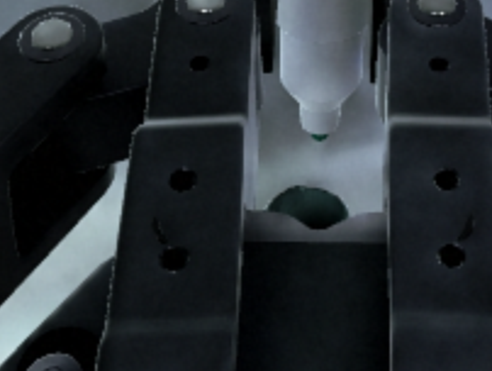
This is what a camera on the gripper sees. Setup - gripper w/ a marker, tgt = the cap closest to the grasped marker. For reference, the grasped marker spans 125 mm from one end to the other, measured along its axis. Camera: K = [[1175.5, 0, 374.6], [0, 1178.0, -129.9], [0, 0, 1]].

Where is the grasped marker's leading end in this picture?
[319, 138]
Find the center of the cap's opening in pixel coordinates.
[306, 215]
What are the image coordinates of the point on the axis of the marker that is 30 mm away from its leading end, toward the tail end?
[322, 13]
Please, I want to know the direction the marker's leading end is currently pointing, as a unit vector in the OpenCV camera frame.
[-0.04, 0.85, 0.52]
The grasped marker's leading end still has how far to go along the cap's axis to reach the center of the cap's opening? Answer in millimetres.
16.8 mm
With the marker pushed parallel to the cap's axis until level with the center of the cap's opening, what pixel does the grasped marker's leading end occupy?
[318, 207]
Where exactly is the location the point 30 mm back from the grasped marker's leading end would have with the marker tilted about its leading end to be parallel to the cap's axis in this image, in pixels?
[321, 3]
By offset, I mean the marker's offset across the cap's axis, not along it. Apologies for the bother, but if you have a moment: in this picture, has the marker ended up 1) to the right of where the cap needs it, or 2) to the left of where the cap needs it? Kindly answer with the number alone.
1
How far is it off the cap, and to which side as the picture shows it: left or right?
2.3 mm to the right
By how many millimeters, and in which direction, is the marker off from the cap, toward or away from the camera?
2.3 mm away from the camera
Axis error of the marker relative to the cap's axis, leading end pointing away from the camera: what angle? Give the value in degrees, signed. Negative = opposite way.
6
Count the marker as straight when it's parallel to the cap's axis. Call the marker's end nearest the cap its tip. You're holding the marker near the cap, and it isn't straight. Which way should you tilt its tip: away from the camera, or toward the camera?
toward
